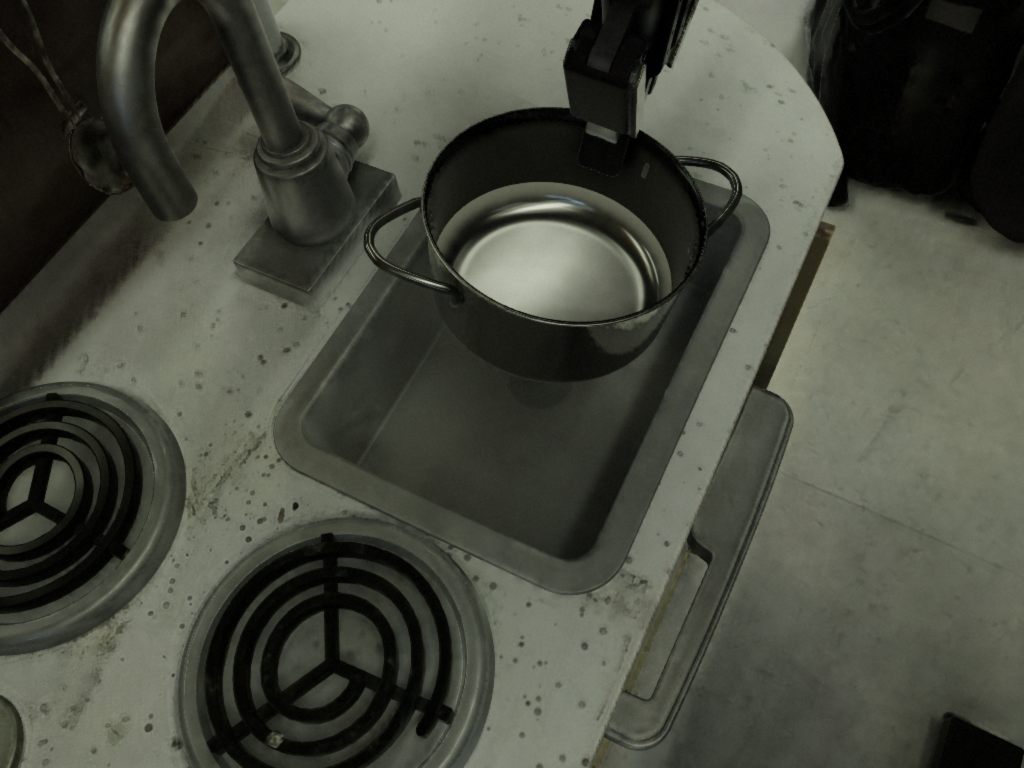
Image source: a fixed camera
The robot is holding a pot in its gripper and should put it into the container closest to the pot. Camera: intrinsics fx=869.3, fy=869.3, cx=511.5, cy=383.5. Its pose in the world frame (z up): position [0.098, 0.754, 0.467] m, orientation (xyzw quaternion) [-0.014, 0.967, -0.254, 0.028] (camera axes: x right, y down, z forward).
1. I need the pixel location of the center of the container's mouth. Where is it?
(534, 318)

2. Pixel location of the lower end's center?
(549, 290)

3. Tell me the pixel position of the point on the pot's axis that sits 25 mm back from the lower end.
(555, 258)

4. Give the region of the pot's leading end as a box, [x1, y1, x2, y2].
[446, 213, 651, 379]

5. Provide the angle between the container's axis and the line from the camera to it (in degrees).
34

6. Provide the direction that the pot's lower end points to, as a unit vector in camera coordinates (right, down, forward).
[-0.09, 0.53, 0.85]

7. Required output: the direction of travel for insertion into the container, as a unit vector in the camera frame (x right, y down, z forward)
[0.05, 0.49, 0.87]

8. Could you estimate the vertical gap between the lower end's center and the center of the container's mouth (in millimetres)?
24

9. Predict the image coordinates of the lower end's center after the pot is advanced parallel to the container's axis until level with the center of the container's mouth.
(549, 317)

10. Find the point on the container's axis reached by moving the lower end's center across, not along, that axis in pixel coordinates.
(533, 291)

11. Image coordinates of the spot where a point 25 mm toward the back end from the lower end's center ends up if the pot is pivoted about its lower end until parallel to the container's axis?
(548, 260)

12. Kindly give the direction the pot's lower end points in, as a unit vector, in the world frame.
[0.13, 0.05, -0.99]

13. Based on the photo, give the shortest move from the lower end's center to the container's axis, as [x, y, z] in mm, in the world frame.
[8.2, 0.6, 0.0]

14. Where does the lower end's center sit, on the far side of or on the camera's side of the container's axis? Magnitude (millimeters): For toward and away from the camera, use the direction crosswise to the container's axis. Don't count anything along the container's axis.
0 mm

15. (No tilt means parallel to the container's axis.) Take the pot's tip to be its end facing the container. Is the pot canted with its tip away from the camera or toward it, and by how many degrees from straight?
Tip toward the camera, 2°

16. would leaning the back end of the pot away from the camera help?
no

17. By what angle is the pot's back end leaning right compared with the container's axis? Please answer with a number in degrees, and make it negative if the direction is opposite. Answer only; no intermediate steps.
8

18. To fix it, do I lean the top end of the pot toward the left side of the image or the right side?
Left side

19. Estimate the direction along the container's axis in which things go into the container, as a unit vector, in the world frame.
[0.00, 0.00, -1.00]
